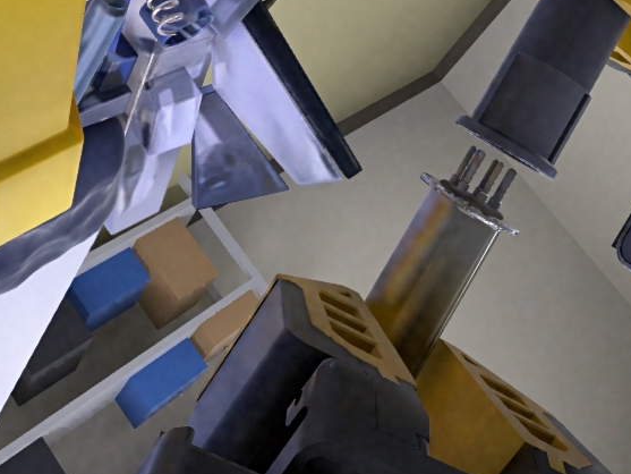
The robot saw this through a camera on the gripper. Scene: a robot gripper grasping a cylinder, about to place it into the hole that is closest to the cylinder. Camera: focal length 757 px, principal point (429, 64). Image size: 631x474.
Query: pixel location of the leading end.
(495, 158)

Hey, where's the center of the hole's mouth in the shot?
(503, 151)

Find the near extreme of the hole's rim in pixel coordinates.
(504, 150)

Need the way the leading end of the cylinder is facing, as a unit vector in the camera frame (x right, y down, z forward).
[0.51, -0.86, 0.07]

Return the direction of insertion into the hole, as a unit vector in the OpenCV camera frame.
[0.51, -0.85, 0.08]

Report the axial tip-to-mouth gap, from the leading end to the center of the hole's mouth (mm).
3 mm

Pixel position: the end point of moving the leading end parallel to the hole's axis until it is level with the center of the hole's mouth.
(501, 148)

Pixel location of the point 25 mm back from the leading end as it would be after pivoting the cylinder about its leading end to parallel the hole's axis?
(445, 243)

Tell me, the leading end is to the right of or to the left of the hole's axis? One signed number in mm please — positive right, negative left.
-1

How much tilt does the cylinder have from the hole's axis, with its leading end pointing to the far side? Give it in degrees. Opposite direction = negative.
-1.1

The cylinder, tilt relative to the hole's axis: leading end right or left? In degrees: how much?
0.0°
